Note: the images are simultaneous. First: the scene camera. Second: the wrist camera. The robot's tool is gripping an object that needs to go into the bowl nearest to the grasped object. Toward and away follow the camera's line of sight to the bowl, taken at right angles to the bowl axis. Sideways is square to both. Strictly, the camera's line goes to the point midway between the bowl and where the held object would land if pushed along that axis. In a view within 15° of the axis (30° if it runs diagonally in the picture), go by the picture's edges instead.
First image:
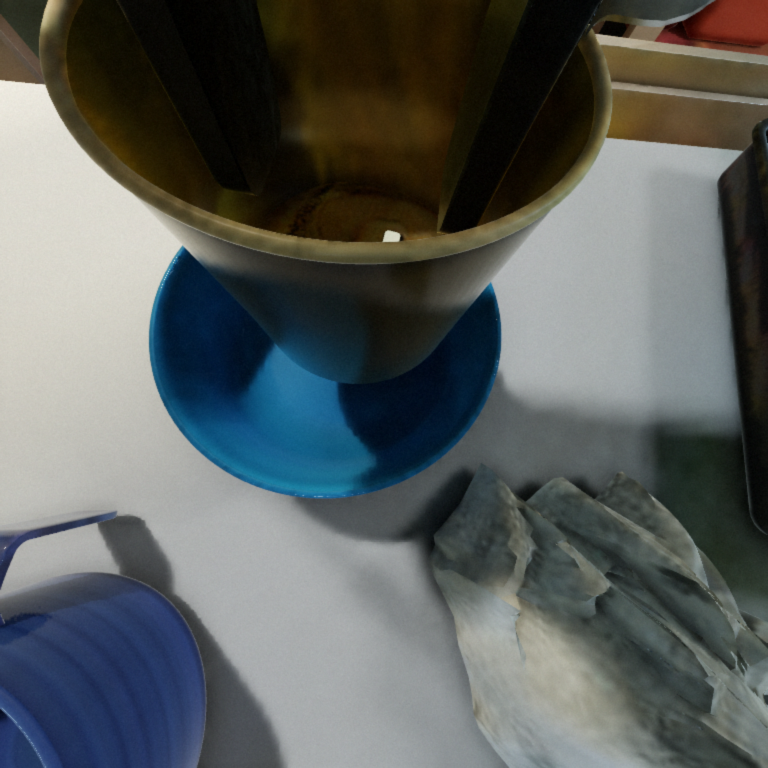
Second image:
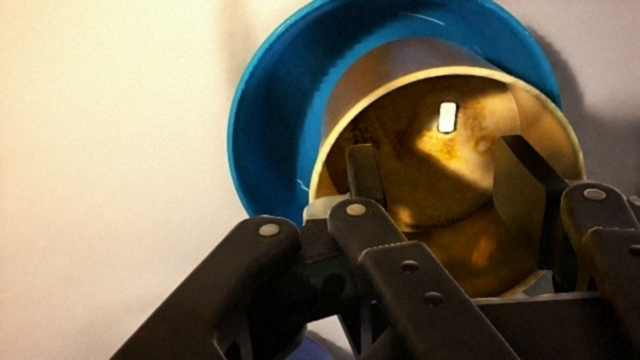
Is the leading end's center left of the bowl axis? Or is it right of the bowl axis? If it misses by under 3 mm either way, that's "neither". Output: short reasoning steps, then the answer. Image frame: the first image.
Leading end at x=359, y=291, bowl at x=335, y=312
Gap along the axis ≈ 2.1 mm
Pushed straight in, it lands at x=359, y=295
Its miss has a component of 26.2 px right
Scale that way ≈ 2.92 px/mm
Offset = 26.2 / 2.92 = 9.0 mm
Answer: right
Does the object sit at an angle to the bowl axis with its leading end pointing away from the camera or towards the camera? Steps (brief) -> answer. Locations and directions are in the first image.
Leading end at x=359, y=291
50 mm back along its center line: x=354, y=88
If it were straight, that would be at x=352, y=95
The difference has a component of 6.5 px away from the camera
At about 4.84 px/mm, that's 6.5 / 4.84 = 1.3 mm
Its rear end leans asin(1.3 / 50) = 1° that way, so its leading end points towards the camera
Answer: towards
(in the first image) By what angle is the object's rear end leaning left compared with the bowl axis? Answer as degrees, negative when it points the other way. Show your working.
Leading end at x=359, y=291
50 mm back along its center line: x=354, y=88
If it were straight, that would be at x=352, y=95
The difference has a component of 3.0 px right
At about 6.7 px/mm, that's 3.0 / 6.7 = 0.4 mm
Its rear end leans asin(0.4 / 50) = 0° that way
Answer: 0
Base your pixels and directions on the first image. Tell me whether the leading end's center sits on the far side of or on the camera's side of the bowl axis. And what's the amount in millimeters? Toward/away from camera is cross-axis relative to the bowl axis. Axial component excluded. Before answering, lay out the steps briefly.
The first image: leading end at x=359, y=291, bowl at x=335, y=312
The second image: leading end at x=414, y=132, bowl at x=393, y=152
Let g be the gap along the axis, d the offset away from the first image's camera, and s the offset to the right in the first image
s ≈ 9.0 mm
In the first image it looks 5.2 mm out along the axis: 0.49 g + 0.87 d - 0.09 s = 5.2
In the second image it looks -4.7 mm out along the axis: 0.42 g - 0.91 d - 0.04 s = -4.7
Solving: g = 2.1 mm, d = 5.7 mm
Answer: far side, 5.7 mm
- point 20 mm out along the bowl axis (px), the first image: x=326, y=274
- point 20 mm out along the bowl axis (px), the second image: x=400, y=177
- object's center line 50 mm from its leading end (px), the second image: x=442, y=197
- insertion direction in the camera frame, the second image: [0.00, -0.45, 0.90]
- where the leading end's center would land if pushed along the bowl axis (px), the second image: x=414, y=130
